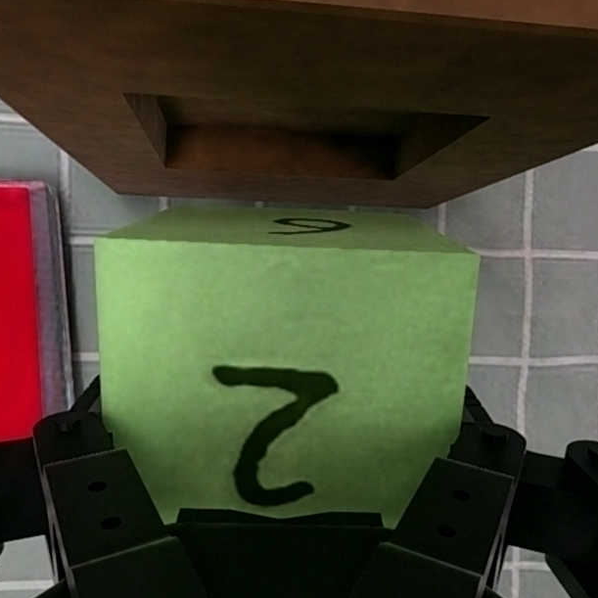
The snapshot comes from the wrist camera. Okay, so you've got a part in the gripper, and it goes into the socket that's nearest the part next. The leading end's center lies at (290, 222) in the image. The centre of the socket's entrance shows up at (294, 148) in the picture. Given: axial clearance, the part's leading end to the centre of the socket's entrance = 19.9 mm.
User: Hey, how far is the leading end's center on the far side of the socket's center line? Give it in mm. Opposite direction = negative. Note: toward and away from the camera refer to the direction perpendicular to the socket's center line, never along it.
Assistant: -10
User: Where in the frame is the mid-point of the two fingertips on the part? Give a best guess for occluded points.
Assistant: (285, 390)
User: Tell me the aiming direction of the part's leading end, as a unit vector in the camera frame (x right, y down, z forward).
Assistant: [0.04, -0.96, -0.27]
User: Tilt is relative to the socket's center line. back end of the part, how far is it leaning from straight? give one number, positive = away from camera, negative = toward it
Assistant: +13°
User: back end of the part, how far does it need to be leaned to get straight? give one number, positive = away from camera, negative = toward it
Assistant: -13°
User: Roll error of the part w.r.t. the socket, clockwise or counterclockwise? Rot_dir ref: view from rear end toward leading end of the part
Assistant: Counterclockwise
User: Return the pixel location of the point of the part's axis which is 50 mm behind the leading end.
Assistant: (283, 412)
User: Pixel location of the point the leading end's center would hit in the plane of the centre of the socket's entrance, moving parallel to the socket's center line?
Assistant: (292, 138)
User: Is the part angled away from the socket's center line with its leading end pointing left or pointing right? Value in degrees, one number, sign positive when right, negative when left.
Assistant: 1
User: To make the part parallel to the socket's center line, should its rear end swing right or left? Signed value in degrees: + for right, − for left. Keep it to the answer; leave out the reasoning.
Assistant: 1
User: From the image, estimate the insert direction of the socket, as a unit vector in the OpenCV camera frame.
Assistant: [0.03, -1.00, -0.05]
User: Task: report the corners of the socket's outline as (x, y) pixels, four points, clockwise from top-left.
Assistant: (121, 91), (492, 116), (393, 180), (164, 168)
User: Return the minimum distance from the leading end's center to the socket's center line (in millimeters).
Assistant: 10 mm
